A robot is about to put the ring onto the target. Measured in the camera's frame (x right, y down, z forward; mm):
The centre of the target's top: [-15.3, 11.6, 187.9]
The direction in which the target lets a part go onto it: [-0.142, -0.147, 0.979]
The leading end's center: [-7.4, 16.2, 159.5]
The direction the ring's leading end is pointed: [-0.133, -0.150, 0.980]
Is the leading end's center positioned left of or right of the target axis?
right

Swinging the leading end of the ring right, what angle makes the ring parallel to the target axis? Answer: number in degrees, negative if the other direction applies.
-0.5

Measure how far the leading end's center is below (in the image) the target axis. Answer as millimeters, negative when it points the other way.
0.4

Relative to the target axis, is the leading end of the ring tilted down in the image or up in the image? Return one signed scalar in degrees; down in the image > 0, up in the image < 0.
-0.2
